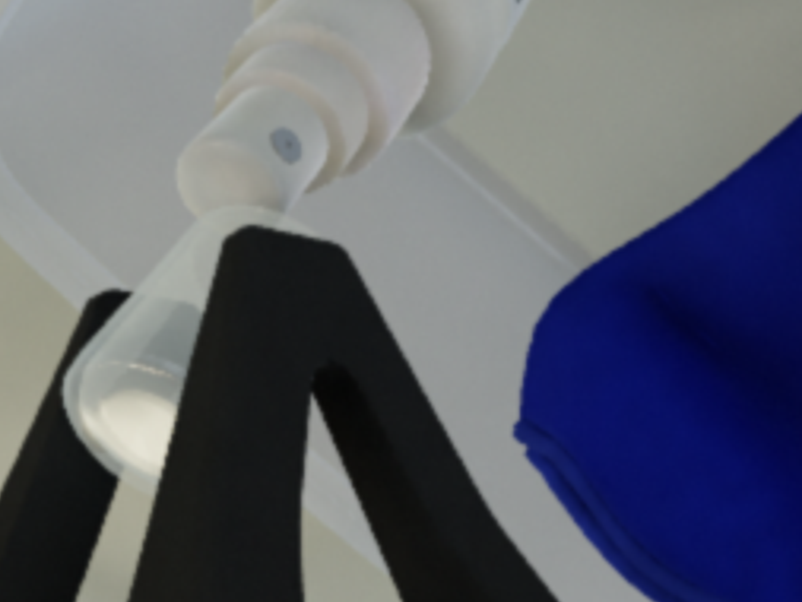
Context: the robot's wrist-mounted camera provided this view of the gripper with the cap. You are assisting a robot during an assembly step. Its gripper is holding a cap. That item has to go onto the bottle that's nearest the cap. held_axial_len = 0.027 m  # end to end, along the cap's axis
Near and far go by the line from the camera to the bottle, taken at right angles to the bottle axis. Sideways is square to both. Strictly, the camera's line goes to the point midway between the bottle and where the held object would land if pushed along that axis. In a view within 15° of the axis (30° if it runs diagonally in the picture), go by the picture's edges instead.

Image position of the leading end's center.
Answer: [270, 280]

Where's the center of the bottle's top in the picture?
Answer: [226, 192]

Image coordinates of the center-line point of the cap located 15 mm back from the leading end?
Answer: [207, 363]

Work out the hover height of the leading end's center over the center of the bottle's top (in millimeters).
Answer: 2.4

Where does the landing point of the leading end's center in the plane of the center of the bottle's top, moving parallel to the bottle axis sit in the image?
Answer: [279, 268]

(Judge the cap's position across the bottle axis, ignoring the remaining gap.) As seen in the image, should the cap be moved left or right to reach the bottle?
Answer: Left

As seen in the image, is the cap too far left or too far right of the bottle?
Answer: Too far right

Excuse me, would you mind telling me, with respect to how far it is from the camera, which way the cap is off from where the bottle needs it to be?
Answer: Too far from the camera

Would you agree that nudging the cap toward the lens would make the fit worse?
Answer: No

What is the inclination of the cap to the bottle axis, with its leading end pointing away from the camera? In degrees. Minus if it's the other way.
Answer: -4

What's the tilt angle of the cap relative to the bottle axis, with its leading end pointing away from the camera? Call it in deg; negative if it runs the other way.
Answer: -4
